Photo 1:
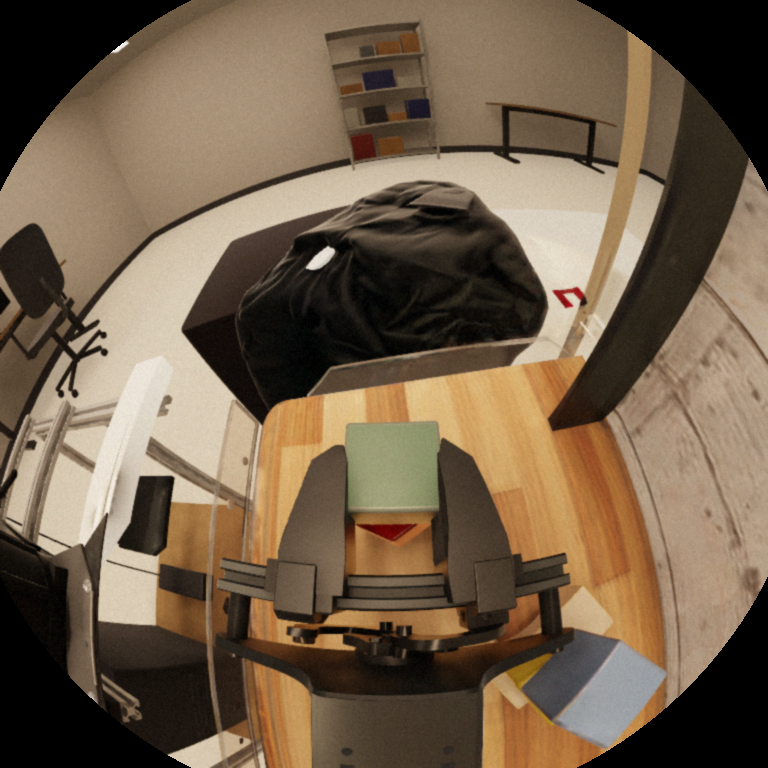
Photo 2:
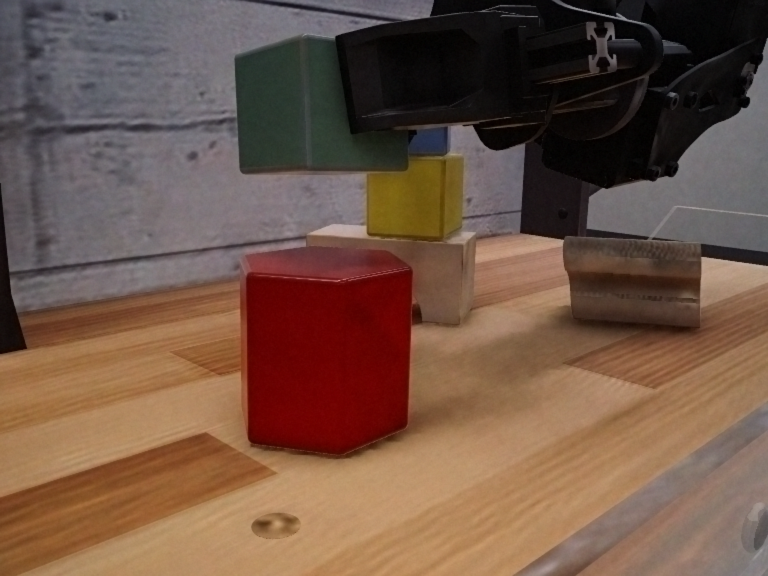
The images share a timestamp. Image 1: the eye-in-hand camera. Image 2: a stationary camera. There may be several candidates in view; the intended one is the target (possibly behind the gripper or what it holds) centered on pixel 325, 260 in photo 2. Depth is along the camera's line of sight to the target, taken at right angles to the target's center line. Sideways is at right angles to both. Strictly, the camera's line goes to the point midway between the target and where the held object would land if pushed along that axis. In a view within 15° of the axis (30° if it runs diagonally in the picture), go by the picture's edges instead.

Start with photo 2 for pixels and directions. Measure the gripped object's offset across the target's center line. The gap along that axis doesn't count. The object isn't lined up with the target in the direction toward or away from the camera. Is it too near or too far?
Too far
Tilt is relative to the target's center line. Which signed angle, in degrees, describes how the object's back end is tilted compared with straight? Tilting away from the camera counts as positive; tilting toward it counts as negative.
+6°
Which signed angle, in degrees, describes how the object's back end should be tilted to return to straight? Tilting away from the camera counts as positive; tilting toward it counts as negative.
-6°
